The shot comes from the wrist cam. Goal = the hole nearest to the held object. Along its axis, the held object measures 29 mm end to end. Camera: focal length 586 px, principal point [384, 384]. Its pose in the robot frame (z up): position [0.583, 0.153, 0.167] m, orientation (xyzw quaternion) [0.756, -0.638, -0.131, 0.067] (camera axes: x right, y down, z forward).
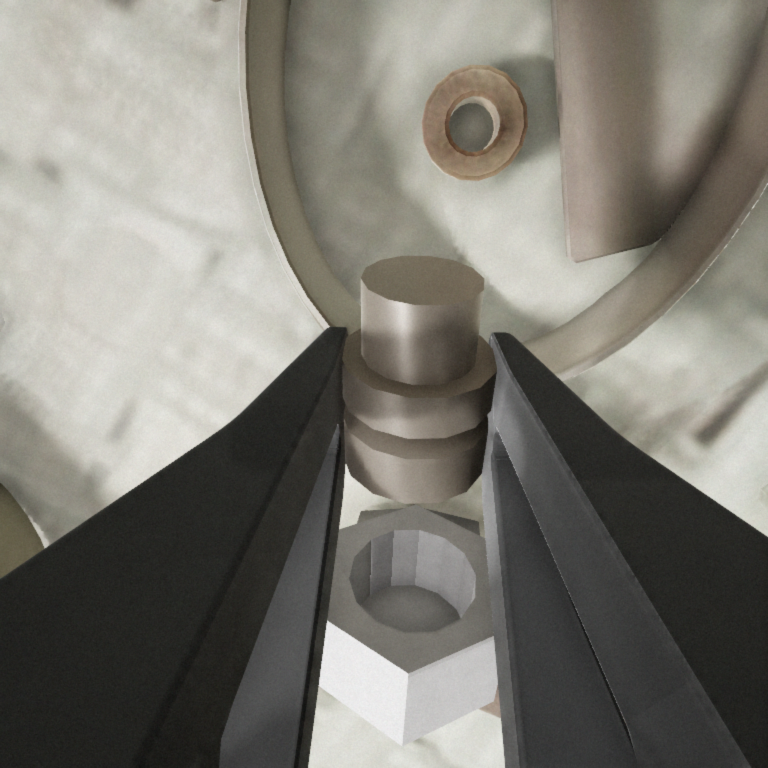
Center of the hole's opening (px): [412, 576]
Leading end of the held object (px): [413, 453]
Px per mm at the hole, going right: 5.2
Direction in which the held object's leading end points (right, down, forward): [-0.03, 0.83, 0.55]
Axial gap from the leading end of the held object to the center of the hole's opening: 34 mm
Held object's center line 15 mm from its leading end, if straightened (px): [418, 371]
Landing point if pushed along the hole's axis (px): [403, 598]

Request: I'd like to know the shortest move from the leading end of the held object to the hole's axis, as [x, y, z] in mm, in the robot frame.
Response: [1.6, -1.3, -5.1]

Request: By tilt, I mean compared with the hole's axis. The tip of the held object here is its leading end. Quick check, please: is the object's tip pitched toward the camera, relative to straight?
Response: No

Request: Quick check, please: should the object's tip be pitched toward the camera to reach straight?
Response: Yes

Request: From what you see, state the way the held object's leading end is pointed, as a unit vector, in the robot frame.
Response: [-0.95, -0.09, -0.30]

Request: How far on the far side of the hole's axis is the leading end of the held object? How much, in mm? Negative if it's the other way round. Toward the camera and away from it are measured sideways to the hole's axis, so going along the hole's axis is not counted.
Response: -5

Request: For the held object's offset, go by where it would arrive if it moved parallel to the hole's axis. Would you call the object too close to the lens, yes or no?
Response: Yes

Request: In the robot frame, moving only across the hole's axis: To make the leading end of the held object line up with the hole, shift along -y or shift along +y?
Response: -y
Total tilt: 2°
